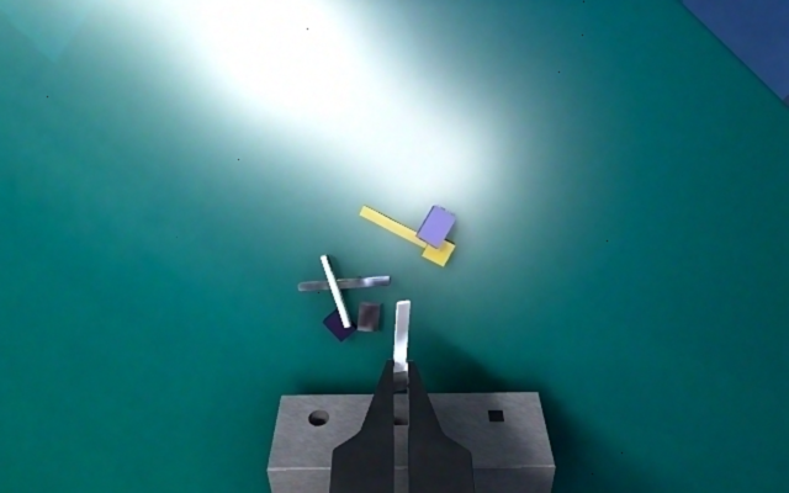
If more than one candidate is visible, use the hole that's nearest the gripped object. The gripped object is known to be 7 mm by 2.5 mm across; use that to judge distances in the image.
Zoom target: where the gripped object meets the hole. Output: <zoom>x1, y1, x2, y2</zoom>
<zoom>340, 270, 510, 440</zoom>
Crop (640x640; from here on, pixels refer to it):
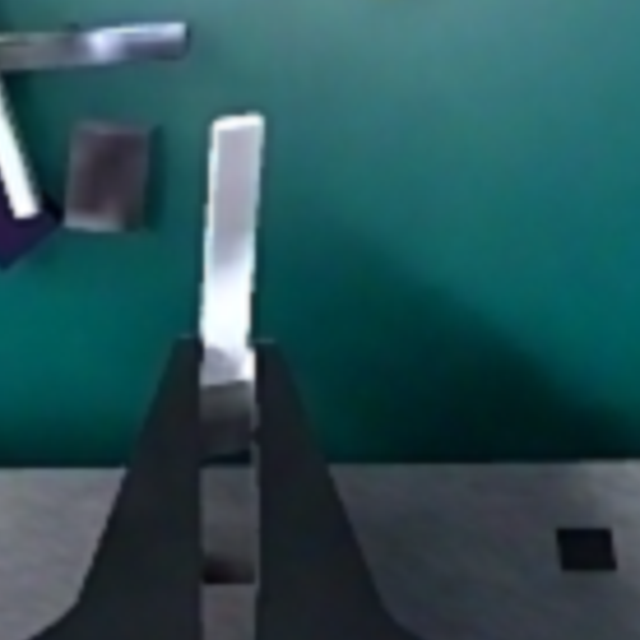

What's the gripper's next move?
Swing the gripped object's rear end 3.8° left, pivoting on its leading end. Turn it 16.4° clockwise, as seen from its rear end. Move the gripped object 2 mm right. Then slide it straight in.

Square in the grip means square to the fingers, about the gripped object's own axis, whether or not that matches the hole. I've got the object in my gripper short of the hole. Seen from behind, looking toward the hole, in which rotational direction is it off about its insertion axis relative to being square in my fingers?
Counter-clockwise

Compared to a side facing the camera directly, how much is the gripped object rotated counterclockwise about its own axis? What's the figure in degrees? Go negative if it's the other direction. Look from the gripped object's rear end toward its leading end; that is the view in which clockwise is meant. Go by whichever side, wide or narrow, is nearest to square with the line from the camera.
+19.3

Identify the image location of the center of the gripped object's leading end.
[220, 440]

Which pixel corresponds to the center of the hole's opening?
[251, 553]

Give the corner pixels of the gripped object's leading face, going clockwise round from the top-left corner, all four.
[166, 436], [263, 418], [274, 444], [176, 463]

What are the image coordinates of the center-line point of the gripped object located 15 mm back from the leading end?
[231, 281]

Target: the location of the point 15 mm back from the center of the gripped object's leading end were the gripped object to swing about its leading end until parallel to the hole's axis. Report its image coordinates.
[216, 281]

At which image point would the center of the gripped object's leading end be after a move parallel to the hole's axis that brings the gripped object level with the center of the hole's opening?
[223, 557]
